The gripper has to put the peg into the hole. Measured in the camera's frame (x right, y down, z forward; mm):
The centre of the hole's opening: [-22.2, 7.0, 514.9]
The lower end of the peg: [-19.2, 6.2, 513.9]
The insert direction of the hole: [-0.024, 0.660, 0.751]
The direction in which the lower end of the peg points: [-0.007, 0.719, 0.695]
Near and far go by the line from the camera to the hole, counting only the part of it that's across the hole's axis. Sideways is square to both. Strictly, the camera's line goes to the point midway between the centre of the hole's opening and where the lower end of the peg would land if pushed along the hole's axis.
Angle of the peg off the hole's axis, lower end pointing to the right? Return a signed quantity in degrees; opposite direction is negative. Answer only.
+1

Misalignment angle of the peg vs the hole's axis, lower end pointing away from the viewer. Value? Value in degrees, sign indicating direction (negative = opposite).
-5

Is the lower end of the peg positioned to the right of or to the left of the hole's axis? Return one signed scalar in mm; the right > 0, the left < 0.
+2.9
